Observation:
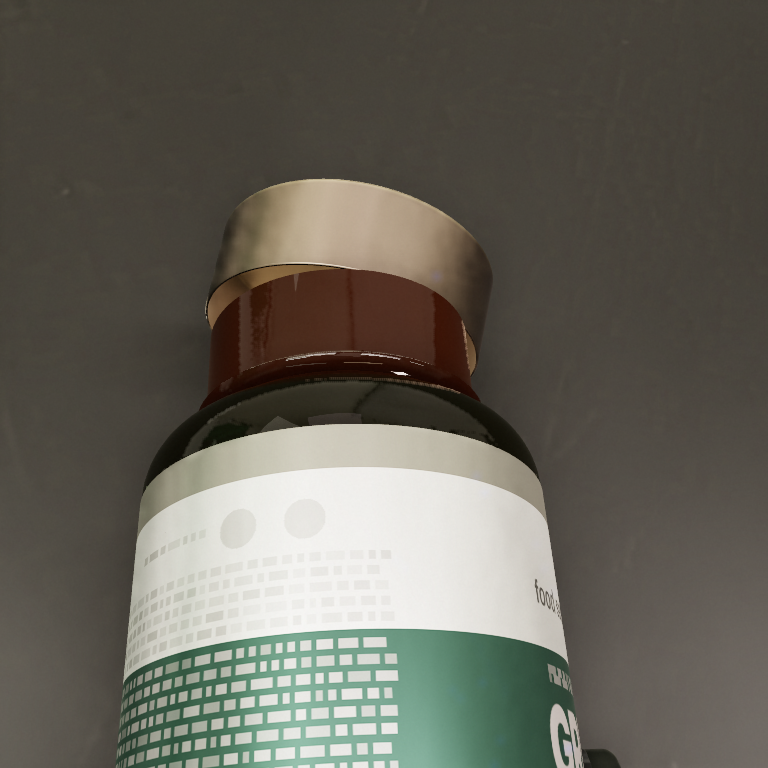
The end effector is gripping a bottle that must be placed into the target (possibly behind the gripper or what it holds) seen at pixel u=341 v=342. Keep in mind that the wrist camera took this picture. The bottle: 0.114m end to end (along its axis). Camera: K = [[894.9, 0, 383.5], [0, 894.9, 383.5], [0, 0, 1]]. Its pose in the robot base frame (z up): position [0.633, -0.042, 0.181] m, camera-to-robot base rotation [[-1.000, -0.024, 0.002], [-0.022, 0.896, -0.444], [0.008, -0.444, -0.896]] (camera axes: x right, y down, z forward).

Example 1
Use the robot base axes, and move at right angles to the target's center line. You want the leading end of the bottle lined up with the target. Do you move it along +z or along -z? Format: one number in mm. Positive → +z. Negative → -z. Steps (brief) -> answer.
Move right ≈ 0.2 mm, along [-0.98, 0.15, -0.14]
Move to the far side ≈ 8.6 mm, along [0.14, -0.02, -0.99]
z: 0.2 × -0.14 + 8.6 × -0.99 = -8.5 mm
Answer: -8.5

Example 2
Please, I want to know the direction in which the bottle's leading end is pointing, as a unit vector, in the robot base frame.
[0.07, -1.00, -0.07]

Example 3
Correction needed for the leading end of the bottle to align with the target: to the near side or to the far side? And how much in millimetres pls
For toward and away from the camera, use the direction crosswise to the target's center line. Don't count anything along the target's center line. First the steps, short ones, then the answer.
Leading end at (339, 346), target at (341, 342)
Gap along the axis ≈ 5.5 mm
Pushed straight in, it lands at (345, 320)
Its miss has a component of 22.2 px to the near side
Scale that way ≈ 2.58 px/mm
Offset = 22.2 / 2.58 = 8.6 mm
Answer: Far side, 8.6 mm

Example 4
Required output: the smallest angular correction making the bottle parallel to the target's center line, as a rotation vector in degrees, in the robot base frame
[-4, 1, -12]

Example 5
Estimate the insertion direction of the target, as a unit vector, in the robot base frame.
[-0.15, -0.99, 0.00]

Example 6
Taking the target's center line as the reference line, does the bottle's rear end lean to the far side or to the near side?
Near side

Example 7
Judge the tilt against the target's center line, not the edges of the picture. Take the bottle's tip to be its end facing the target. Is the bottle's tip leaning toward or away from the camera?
It's leaning away from the camera.

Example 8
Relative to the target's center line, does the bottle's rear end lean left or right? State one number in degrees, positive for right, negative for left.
12

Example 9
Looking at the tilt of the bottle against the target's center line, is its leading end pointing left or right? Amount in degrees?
Left, 12°

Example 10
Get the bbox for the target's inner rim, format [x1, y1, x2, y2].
[209, 263, 475, 403]

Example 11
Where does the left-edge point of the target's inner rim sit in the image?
(206, 312)

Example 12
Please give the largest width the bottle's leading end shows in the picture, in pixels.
254 px

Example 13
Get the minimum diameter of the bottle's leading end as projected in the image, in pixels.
138 px

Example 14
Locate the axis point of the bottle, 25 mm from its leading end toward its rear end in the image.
(342, 474)

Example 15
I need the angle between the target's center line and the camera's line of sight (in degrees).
62°

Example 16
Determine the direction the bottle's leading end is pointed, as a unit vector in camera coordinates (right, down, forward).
[-0.05, -0.86, 0.50]

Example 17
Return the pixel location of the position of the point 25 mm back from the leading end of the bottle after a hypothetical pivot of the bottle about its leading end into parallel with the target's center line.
(310, 476)
